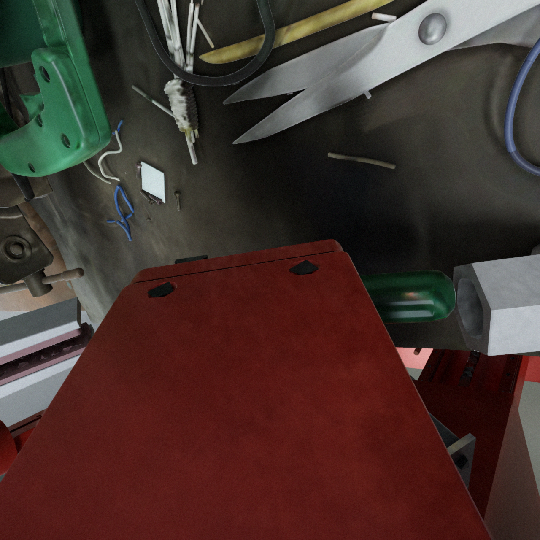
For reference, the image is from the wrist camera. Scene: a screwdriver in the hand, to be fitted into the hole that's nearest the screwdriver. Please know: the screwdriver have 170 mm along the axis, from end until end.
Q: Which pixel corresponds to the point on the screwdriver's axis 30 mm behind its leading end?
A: [391, 297]
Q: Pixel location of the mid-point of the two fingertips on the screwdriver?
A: [275, 300]
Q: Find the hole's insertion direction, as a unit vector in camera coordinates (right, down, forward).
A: [0.98, -0.13, -0.13]
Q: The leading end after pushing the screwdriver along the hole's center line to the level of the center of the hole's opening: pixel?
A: [463, 293]
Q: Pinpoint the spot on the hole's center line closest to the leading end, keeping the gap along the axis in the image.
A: [459, 309]
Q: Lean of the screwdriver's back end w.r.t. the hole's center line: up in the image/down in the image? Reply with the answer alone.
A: up
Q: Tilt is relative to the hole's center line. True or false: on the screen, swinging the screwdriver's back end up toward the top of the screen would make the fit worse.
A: True
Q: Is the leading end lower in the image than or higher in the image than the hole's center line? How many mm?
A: higher, 7.6 mm
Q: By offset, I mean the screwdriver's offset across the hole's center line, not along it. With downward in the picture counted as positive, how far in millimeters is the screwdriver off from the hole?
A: -7.6 mm
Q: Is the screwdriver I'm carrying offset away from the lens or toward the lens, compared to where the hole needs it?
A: It's offset away from the lens.
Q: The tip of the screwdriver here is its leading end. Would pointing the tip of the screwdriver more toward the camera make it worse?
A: Yes
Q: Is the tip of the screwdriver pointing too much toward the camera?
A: Yes
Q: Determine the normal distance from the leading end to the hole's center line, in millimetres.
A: 8.5 mm
